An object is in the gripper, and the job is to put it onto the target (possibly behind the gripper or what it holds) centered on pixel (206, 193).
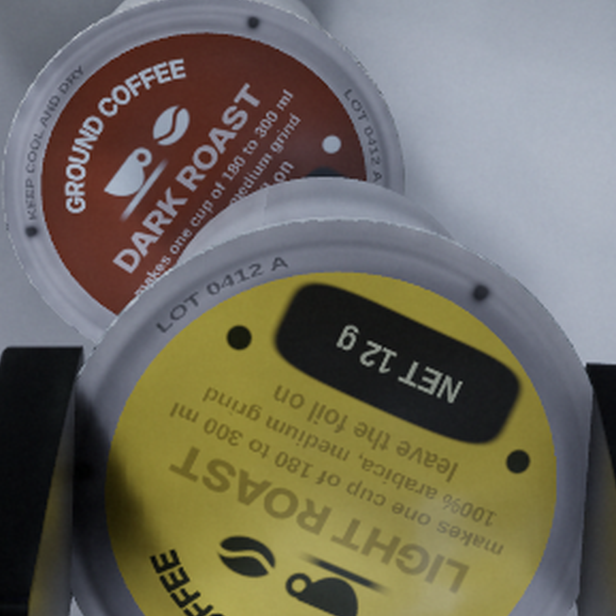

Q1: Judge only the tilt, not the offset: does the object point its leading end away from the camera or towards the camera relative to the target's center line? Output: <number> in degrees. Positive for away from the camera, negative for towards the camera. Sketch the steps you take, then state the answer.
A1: Leading end at (322, 333)
30 mm back along its center line: (329, 430)
If it were straight, that would be at (331, 459)
The difference has a component of 28.6 px towards the camera
At about 9.32 px/mm, that's 28.6 / 9.32 = 3.1 mm
Its back end leans asin(3.1 / 30) = 6° that way, so its leading end points away from the camera
Answer: +6

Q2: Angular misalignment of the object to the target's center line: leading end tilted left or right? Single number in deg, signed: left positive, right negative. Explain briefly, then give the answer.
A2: Leading end at (322, 333)
30 mm back along its center line: (329, 430)
If it were straight, that would be at (331, 459)
The difference has a component of 2.7 px left
At about 10.2 px/mm, that's 2.7 / 10.2 = 0.3 mm
Its back end leans asin(0.3 / 30) = 1° that way, so its leading end points right
Answer: -1

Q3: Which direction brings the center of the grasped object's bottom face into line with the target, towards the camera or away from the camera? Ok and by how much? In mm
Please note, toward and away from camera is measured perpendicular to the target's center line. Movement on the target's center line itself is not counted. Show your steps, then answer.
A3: Leading end at (322, 333), target at (206, 193)
Gap along the axis ≈ 28.4 mm
Pushed straight on, it lands at (315, 242)
Its miss has a component of 50.5 px away from the camera
Scale that way ≈ 7.45 px/mm
Offset = 50.5 / 7.45 = 6.8 mm
Answer: Towards, 6.8 mm

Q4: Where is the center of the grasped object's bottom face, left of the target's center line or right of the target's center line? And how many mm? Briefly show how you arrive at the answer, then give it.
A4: Leading end at (322, 333), target at (206, 193)
Gap along the axis ≈ 28.4 mm
Pushed straight on, it lands at (315, 242)
Its miss has a component of 109.2 px right
Scale that way ≈ 7.95 px/mm
Offset = 109.2 / 7.95 = 13.7 mm
Answer: Right, 13.7 mm

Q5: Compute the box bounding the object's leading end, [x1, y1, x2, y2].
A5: [157, 174, 484, 489]

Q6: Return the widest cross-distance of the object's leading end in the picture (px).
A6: 329 px

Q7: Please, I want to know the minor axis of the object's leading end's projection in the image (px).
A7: 313 px

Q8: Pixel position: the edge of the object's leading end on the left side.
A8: (156, 337)

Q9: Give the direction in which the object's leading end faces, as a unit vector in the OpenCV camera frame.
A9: [-0.10, -0.13, 0.99]

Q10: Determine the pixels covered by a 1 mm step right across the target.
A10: 8.0

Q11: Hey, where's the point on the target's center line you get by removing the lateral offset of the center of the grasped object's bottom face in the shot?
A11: (199, 280)
